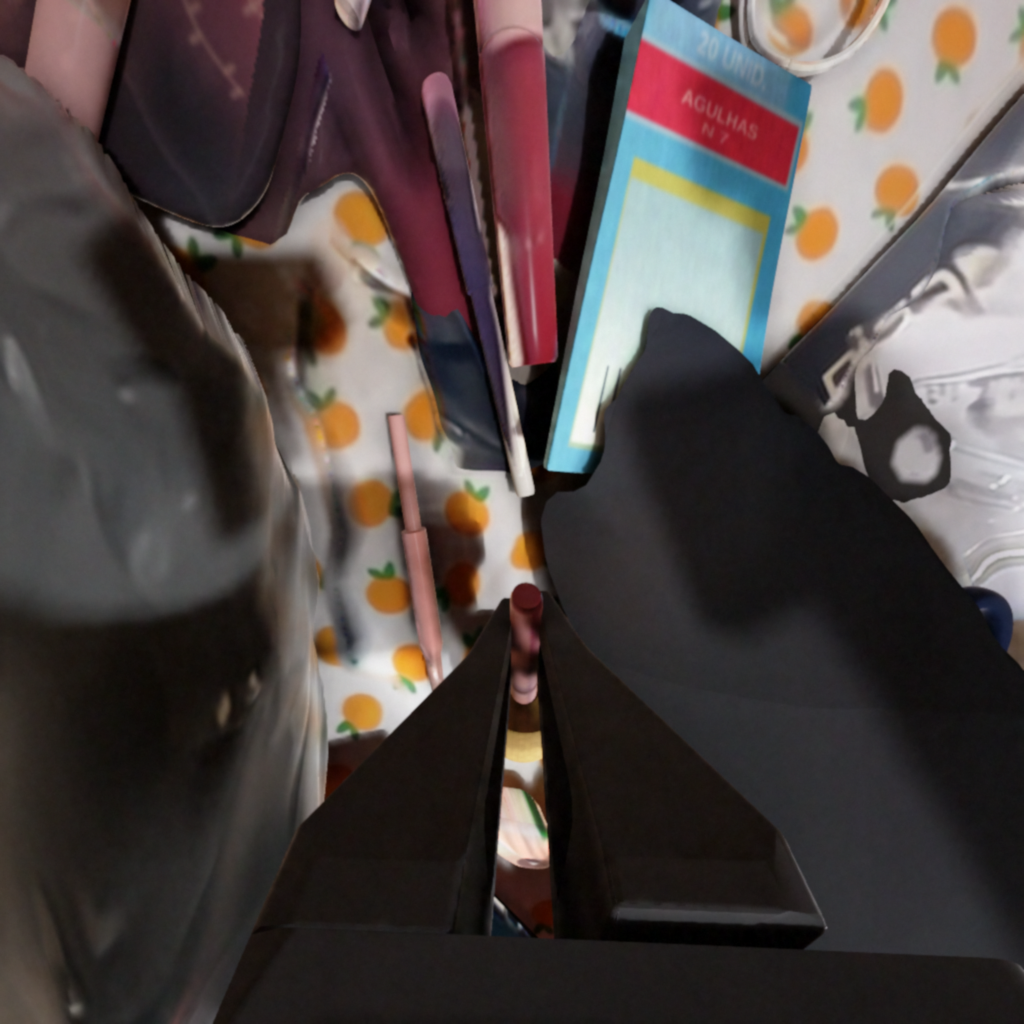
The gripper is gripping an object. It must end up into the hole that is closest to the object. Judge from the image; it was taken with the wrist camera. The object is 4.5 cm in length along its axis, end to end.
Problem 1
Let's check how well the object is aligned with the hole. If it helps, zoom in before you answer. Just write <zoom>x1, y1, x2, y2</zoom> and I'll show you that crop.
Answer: <zoom>450, 600, 600, 750</zoom>
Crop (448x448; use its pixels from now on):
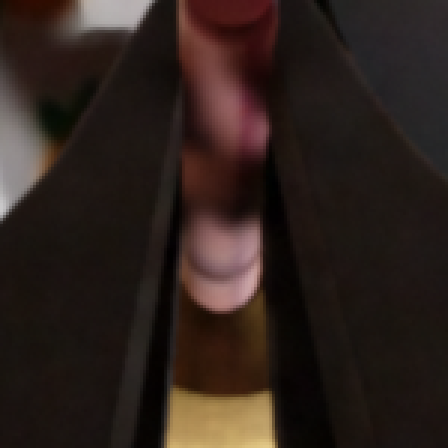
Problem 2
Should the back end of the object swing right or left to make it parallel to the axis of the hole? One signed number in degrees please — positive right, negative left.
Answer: 0
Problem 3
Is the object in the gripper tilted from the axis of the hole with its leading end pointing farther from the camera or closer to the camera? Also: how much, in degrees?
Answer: 1° farther
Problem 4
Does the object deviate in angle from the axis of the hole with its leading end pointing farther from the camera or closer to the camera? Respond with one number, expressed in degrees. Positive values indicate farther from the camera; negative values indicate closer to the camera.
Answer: 1
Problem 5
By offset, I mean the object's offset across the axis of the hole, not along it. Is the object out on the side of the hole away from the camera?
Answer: No
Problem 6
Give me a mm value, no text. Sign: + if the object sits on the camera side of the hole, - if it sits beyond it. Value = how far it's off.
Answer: 4.7
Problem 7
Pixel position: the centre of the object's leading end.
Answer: (219, 266)
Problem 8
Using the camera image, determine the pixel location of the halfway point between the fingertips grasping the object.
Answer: (223, 29)
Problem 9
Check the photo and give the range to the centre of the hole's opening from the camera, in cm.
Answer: 13.8 cm
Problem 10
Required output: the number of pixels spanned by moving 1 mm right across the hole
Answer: 9.0
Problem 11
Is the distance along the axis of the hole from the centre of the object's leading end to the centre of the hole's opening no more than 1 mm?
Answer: No
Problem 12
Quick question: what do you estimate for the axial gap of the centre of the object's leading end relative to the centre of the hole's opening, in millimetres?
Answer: 6.5
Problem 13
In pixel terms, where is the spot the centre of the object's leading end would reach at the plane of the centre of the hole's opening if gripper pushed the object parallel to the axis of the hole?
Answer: (217, 298)
